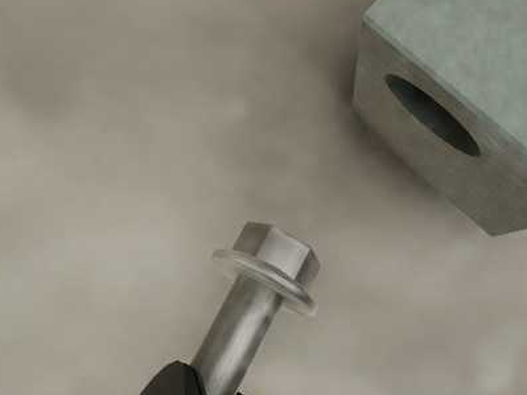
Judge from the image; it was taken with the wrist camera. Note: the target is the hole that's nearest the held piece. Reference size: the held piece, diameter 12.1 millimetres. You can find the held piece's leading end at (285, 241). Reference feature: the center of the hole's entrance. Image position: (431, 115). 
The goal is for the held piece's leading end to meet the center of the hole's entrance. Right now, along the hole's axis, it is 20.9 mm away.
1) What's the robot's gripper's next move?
Tilt the held piece's rear end 13 degrees to the left and 15 degrees further from the camera, pivoting on its leading end. Move the held piece 2.6 mm to the right and 3.6 mm further from the camera. Then guide it straight in.
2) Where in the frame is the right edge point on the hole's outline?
(479, 156)
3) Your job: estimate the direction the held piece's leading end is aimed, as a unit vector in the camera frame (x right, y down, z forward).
[0.48, -0.81, 0.34]
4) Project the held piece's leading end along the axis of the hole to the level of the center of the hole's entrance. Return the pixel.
(418, 94)
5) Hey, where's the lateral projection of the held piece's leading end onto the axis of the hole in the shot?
(303, 257)
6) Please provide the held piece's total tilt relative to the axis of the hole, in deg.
20
